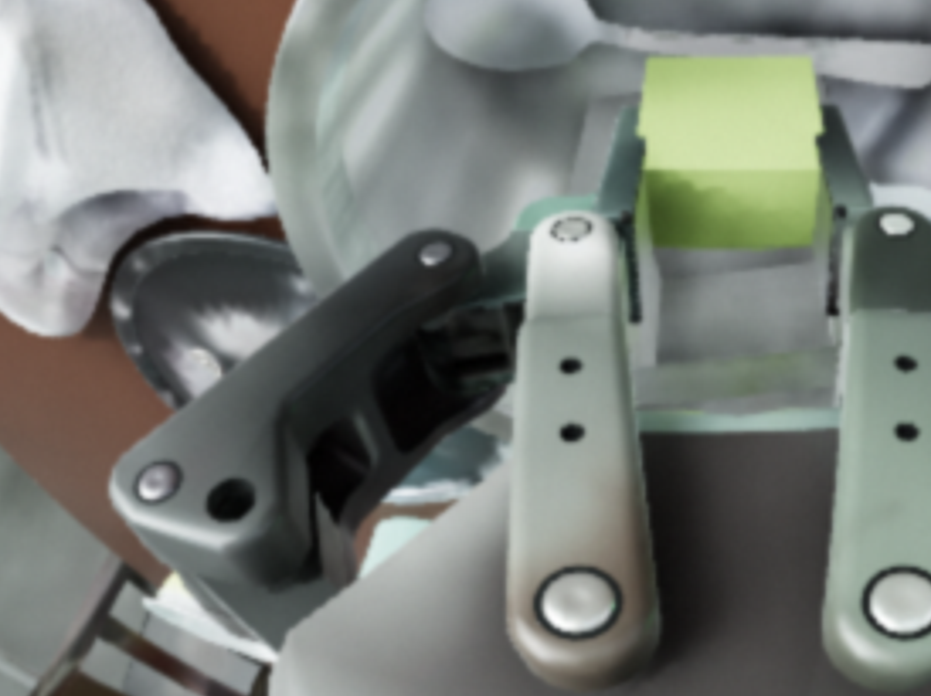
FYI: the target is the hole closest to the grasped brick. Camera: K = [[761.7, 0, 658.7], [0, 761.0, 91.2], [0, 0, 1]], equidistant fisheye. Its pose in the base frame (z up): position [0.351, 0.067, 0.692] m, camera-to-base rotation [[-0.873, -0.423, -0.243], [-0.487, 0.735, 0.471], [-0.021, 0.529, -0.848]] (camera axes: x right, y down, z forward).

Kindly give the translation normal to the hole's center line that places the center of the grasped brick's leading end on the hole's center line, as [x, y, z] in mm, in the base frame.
[0.9, 0.7, 18.4]
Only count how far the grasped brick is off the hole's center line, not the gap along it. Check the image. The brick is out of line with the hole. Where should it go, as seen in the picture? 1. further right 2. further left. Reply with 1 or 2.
2
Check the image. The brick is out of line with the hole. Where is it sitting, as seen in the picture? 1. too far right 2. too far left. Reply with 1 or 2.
1
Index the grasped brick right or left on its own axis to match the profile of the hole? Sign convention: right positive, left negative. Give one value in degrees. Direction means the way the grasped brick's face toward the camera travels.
1
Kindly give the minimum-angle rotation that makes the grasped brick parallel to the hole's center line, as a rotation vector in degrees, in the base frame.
[4, 4, 9]
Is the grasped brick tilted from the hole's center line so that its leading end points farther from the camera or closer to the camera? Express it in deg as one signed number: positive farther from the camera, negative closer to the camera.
6
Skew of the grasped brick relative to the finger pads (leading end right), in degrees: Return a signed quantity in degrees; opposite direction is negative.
-1
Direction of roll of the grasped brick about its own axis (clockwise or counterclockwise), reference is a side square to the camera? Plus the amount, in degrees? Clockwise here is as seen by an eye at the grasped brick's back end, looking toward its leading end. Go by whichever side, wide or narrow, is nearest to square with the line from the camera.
1° counterclockwise
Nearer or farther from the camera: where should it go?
nearer
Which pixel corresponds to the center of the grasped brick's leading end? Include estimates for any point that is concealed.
(729, 201)
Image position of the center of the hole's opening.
(732, 284)
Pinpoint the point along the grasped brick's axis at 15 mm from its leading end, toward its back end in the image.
(730, 144)
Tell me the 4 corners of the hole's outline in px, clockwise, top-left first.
(646, 233), (815, 211), (836, 345), (634, 367)
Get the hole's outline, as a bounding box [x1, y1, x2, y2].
[634, 211, 836, 367]
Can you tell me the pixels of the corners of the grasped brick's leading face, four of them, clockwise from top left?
(663, 154), (794, 154), (804, 253), (655, 253)
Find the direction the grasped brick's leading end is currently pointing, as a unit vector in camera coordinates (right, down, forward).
[0.05, 0.80, 0.60]
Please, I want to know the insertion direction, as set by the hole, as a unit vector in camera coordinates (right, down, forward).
[0.20, 0.83, 0.51]
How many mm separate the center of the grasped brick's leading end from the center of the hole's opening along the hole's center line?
4.6 mm
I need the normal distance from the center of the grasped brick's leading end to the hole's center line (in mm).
18.4
